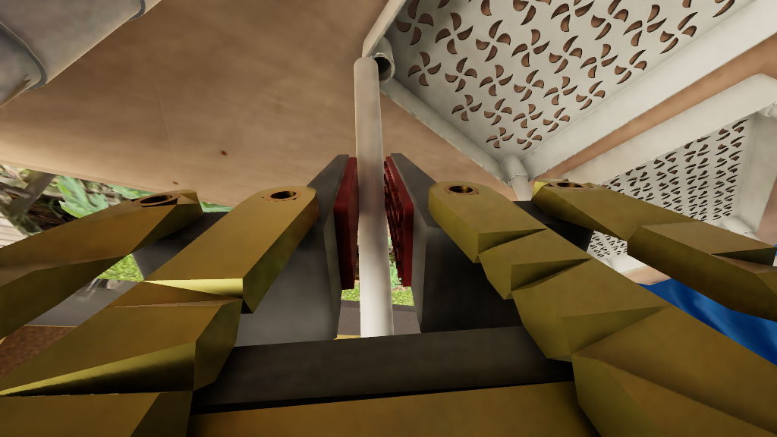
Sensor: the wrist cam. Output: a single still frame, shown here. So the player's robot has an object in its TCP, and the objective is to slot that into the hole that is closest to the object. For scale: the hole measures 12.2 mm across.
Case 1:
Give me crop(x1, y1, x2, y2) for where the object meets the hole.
crop(310, 20, 450, 160)
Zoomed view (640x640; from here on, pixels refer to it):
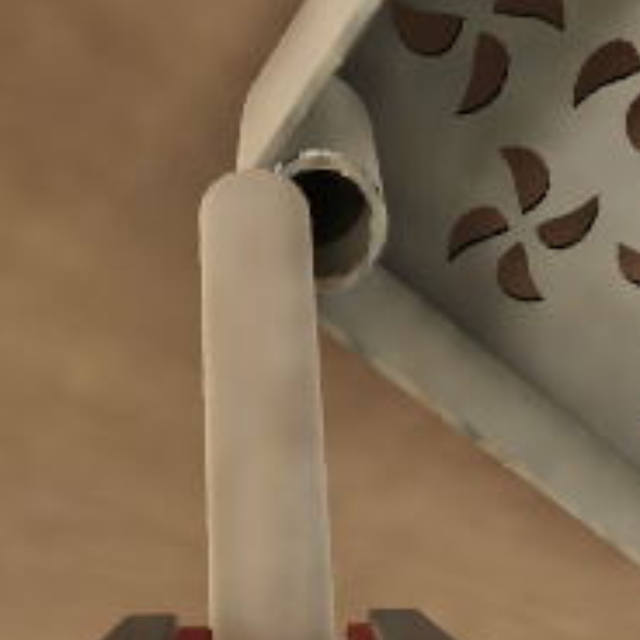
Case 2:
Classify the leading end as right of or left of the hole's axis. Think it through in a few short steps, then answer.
Leading end at x=255, y=214, hole at x=319, y=227
Gap along the axis ≈ 7.6 mm
Pushed straight in, it lands at x=254, y=184
Its miss has a component of 61.9 px left
Scale that way ≈ 8.56 px/mm
Offset = 61.9 / 8.56 = 7.2 mm
Final answer: Left
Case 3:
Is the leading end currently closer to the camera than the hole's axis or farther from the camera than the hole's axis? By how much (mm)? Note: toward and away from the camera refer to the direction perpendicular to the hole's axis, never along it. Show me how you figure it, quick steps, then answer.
Leading end at x=255, y=214, hole at x=319, y=227
Gap along the axis ≈ 7.6 mm
Pushed straight in, it lands at x=254, y=184
Its miss has a component of 45.2 px closer to the camera
Scale that way ≈ 9.16 px/mm
Offset = 45.2 / 9.16 = 4.9 mm
Final answer: 4.9 mm closer
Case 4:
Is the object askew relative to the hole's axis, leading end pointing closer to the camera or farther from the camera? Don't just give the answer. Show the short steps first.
If it were straight, the object would be seen about 23° from end-on
It's seen about 43° from end-on
Its tail end leans 43 - 23 = 20° farther from the camera, so its leading end points closer to the camera
Final answer: Closer
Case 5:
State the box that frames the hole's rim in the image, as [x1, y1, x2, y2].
[267, 170, 371, 280]
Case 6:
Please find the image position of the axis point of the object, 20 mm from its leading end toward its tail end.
x=261, y=361
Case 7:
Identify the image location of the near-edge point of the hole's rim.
x=316, y=169
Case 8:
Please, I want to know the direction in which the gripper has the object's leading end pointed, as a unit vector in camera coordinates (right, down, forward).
[-0.06, -0.96, 0.29]
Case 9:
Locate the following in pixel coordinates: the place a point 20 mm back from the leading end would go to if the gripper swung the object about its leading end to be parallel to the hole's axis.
x=257, y=304
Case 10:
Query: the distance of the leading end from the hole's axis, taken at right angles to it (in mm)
8.8
